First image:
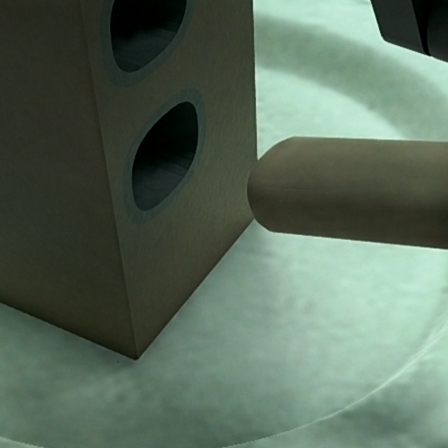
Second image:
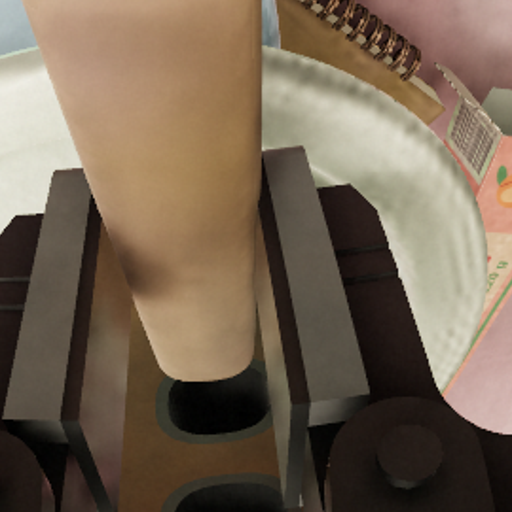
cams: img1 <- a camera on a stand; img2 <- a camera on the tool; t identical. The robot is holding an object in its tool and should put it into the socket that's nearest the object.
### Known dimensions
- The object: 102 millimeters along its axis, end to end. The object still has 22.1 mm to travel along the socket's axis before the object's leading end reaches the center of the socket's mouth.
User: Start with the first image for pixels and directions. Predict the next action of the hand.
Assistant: Tilt the object's rear end 12 degrees toward the bottom of the picture and 16 degrees away from the viewer, pivoting on its leading end. Shift the object 1.9 mm toward the bottom of the picture and 1.3 mm away from the viewer. Then slide it straight in.

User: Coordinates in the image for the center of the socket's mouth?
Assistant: (166, 156)

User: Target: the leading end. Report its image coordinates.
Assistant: (276, 183)

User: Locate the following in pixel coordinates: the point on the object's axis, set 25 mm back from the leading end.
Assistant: (404, 192)

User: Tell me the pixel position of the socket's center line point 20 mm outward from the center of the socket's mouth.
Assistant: (265, 191)

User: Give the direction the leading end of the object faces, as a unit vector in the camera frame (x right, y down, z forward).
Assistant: [-0.81, -0.12, 0.57]

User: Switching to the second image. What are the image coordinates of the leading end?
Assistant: (205, 349)

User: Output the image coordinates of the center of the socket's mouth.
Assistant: (218, 399)

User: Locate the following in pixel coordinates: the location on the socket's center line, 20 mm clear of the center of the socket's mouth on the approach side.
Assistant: (207, 345)

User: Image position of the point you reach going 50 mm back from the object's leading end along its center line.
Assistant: (186, 236)

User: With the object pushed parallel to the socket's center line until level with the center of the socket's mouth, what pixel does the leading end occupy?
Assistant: (217, 408)

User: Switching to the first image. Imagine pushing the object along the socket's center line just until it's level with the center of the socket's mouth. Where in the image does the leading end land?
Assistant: (166, 144)
